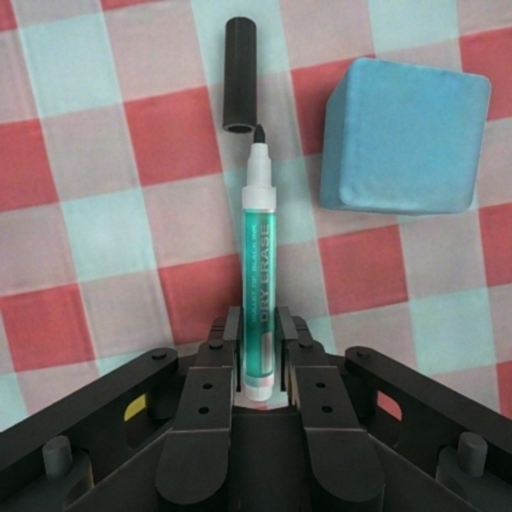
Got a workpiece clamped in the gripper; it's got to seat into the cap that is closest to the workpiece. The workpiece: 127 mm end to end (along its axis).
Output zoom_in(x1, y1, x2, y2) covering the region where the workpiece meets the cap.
zoom_in(210, 90, 320, 200)
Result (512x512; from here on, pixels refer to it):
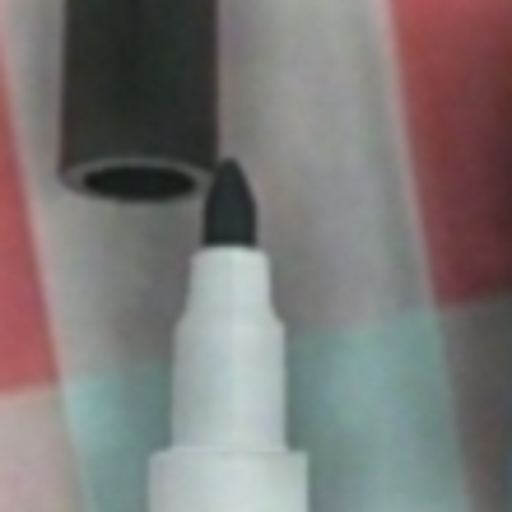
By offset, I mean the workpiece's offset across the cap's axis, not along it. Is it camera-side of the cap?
Yes.
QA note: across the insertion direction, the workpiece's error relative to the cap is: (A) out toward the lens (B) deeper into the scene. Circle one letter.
A
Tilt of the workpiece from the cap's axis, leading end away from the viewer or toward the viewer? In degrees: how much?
5 degrees toward
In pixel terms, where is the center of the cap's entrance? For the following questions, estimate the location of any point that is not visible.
(139, 182)
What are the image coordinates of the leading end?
(230, 159)
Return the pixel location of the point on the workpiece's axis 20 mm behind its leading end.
(229, 384)
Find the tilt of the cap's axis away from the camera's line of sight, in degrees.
74
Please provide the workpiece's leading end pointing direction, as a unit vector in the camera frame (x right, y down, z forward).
[0.00, -0.98, -0.19]
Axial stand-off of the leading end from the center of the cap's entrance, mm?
0.6 mm
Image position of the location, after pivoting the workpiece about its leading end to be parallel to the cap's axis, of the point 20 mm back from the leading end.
(226, 382)
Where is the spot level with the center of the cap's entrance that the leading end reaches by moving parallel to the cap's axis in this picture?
(230, 152)
